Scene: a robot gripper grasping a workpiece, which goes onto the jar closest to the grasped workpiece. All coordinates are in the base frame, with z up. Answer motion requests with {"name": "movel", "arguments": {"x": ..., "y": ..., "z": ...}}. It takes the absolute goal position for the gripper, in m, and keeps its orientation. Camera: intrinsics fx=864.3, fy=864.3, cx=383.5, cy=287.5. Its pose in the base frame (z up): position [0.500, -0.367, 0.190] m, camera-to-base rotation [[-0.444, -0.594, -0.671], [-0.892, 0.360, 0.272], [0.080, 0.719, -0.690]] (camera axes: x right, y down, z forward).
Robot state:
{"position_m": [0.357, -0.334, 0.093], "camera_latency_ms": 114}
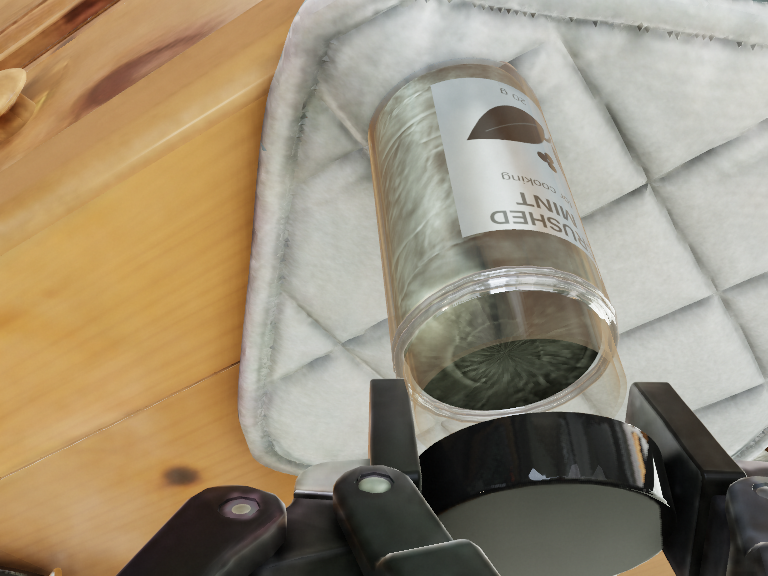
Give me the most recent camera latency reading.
114 ms
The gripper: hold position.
{"name": "movel", "arguments": {"x": 0.357, "y": -0.334, "z": 0.093}}
